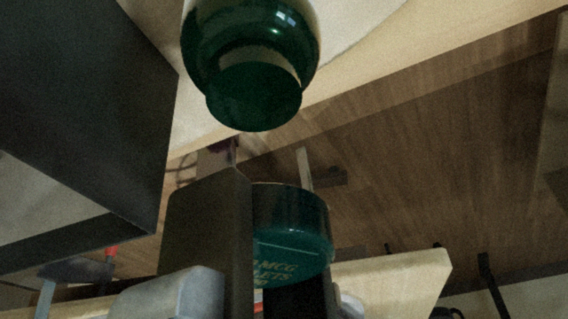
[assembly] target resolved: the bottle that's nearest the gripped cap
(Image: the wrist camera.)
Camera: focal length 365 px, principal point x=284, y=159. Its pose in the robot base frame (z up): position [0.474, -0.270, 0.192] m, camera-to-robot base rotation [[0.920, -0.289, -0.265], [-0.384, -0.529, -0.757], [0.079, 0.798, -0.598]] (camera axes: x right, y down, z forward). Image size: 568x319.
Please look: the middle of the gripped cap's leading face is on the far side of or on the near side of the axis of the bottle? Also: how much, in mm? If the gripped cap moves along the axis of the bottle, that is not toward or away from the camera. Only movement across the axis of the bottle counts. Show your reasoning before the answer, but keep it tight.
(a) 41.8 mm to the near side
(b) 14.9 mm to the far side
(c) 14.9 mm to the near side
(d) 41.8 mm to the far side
Leading end at x=260, y=219, bottle at x=254, y=100
Gap along the axis ≈ 34.2 mm
Pushed straight on, it lands at x=256, y=131
Its miss has a component of 31.2 px to the far side
Scale that way ≈ 2.09 px/mm
Offset = 31.2 / 2.09 = 14.9 mm
Answer: b
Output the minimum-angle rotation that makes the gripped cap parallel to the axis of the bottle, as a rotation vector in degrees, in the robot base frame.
[1, 0, 0]
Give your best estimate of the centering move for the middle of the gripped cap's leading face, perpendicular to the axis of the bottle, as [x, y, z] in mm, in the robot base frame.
[5.8, 13.8, 0.0]
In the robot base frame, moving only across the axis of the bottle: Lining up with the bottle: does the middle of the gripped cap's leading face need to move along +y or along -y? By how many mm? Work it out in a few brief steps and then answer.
Move right ≈ -0.4 mm, along [0.91, -0.41, 0.00]
Move to the far side ≈ -14.9 mm, along [-0.41, -0.91, 0.00]
y: -0.4 × -0.41 + -14.9 × -0.91 = 13.7 mm
Answer: 13.7 mm +y
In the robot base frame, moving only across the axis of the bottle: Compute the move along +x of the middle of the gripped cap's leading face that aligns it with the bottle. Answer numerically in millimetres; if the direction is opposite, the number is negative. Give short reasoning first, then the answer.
Move right ≈ -0.4 mm, along [0.91, -0.41, 0.00]
Move to the far side ≈ -14.9 mm, along [-0.41, -0.91, 0.00]
x: -0.4 × 0.91 + -14.9 × -0.41 = 5.7 mm
Answer: 5.7
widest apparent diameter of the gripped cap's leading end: 138 px
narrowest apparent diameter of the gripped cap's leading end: 66 px
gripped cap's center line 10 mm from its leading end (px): x=262, y=251
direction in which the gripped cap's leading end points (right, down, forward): [-0.08, -0.79, 0.61]
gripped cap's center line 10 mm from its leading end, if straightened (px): x=262, y=251
